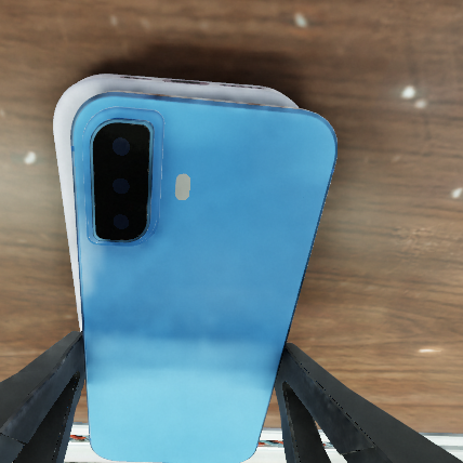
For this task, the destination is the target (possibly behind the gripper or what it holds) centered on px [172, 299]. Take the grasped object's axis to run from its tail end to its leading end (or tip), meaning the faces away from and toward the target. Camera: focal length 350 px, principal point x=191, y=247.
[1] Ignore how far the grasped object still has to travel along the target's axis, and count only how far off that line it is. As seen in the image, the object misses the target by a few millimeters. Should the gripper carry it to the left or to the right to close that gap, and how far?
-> To the left, 5.2 mm

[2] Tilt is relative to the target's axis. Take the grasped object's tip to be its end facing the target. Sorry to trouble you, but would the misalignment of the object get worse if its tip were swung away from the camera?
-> Yes
